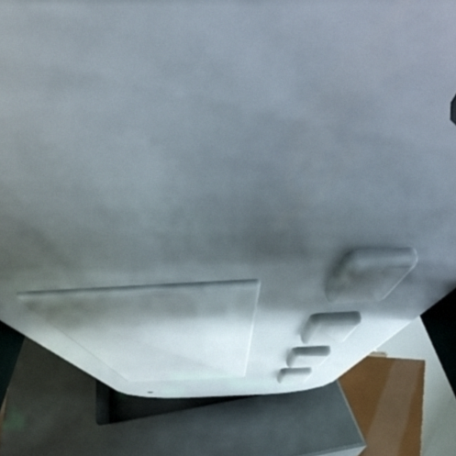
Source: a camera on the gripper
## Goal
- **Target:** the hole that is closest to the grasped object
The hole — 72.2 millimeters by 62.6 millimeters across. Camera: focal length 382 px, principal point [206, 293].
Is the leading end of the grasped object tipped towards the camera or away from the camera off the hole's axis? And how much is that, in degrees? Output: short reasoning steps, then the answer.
If it were straight, the grasped object would be seen about 35° from end-on
It's seen about 20° from end-on
Its tail end leans 35 - 20 = 15° towards the camera, so its leading end points away from the camera
So: 15° away

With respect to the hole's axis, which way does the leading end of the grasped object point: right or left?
Right

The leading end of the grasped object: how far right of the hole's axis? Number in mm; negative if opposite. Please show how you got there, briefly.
Leading end at [220, 318], hole at [183, 337]
Gap along the axis ≈ 11.5 mm
Pushed straight in, it lands at [221, 334]
Its miss has a component of 38.1 px right
Scale that way ≈ 2.39 px/mm
Offset = 38.1 / 2.39 = 15.9 mm
So: 15.9

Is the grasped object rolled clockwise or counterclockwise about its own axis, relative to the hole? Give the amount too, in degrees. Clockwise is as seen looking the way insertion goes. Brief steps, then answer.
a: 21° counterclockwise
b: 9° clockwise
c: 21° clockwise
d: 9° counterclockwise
Across its leading end, its midline runs from [166, 321] to [275, 316]
Matched to the hole, that would run from [167, 329] to [274, 308]
So it's rolled about 9° clockwise
So: b
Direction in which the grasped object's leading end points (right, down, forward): [0.06, 0.40, 0.92]
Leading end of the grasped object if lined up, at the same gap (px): [180, 321]
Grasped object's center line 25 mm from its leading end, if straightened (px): [220, 276]
